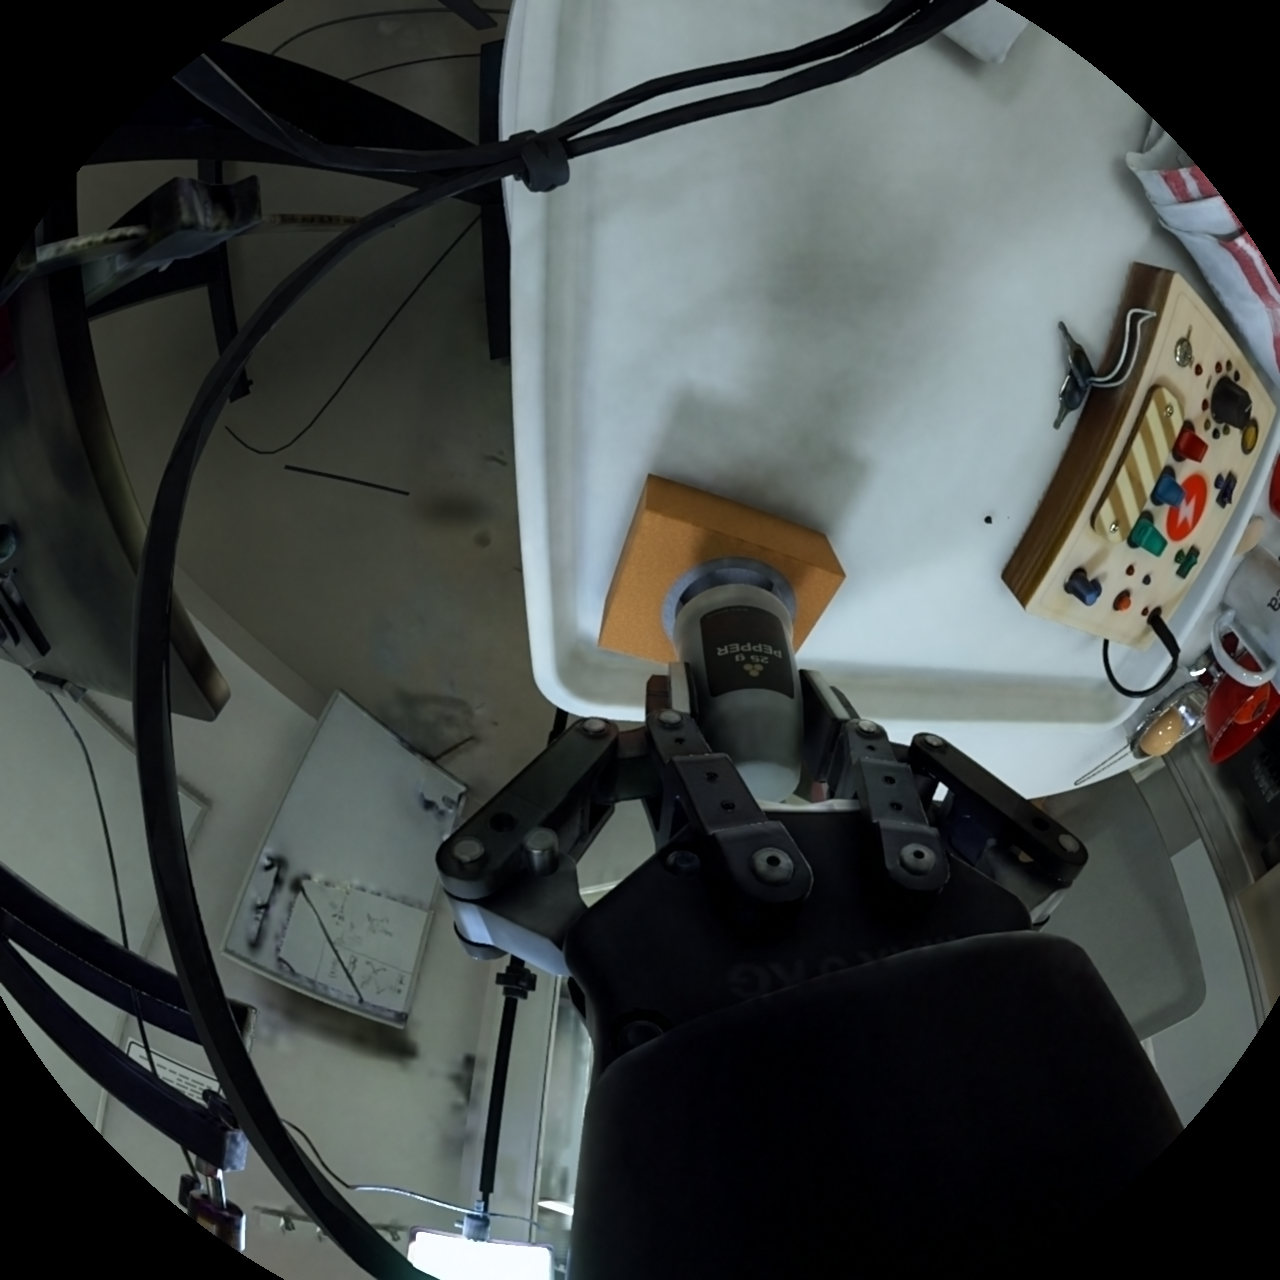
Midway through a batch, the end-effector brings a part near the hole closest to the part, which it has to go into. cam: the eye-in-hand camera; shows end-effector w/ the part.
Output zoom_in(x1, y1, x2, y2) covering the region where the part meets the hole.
zoom_in(470, 430, 910, 870)
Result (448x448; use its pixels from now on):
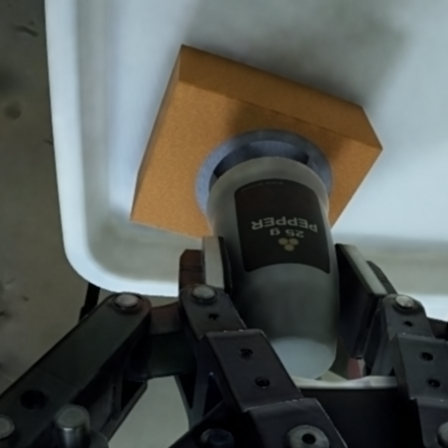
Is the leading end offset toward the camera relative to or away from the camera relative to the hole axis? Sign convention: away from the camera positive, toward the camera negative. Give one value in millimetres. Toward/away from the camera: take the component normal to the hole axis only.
-7.1
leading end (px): (267, 206)
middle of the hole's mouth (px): (264, 188)
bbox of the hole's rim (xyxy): [208, 140, 320, 230]
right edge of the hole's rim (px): (320, 180)
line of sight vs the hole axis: 38°
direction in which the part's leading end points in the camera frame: [0.05, -0.65, 0.76]
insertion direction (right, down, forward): [0.05, -0.65, 0.76]
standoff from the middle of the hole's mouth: 19.9 mm
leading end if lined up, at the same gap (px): (269, 220)
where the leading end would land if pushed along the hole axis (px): (262, 175)
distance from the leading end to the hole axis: 7.1 mm
